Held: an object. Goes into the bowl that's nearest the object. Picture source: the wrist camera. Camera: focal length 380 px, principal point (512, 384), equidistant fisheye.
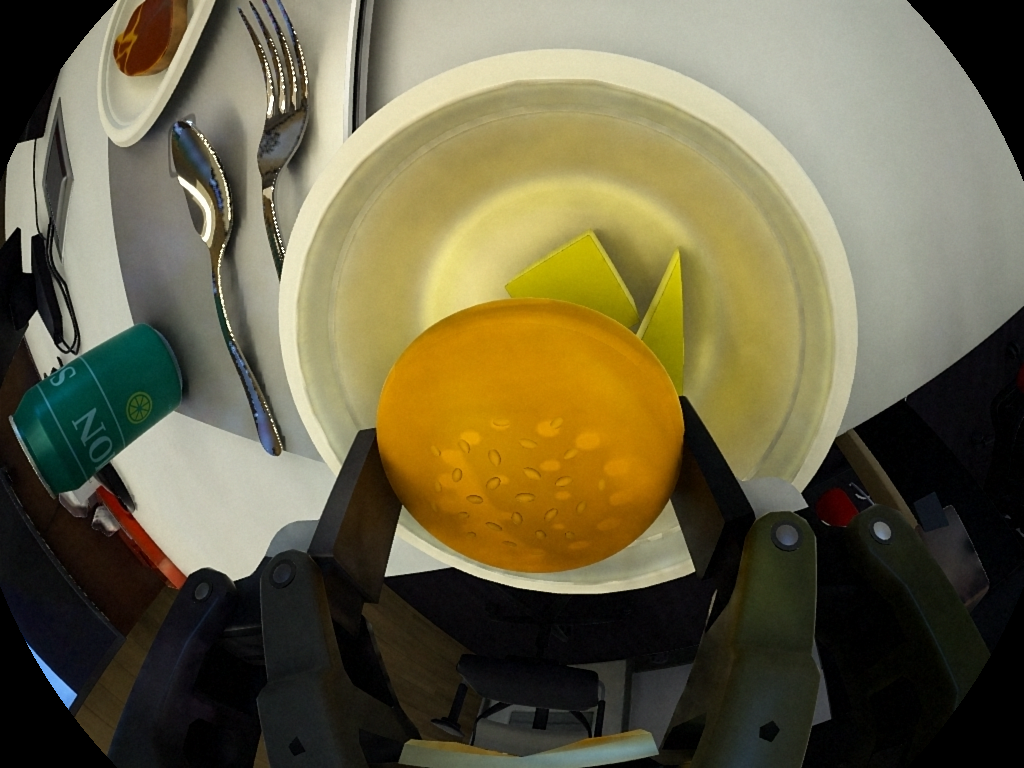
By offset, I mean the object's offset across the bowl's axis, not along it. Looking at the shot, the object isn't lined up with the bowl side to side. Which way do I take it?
Right
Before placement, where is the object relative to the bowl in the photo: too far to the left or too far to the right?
It's too far to the left.
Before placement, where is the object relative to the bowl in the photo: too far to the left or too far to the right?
It's too far to the left.
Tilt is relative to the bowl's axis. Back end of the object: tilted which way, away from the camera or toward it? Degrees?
Toward the camera, 6°
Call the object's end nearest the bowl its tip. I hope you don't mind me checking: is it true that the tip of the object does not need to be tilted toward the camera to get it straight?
No
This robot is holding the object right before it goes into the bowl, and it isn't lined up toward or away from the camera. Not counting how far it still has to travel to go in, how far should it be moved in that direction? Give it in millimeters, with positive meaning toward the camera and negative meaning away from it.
+7 mm
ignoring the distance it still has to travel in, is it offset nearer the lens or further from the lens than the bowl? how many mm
further from the lens, 7 mm
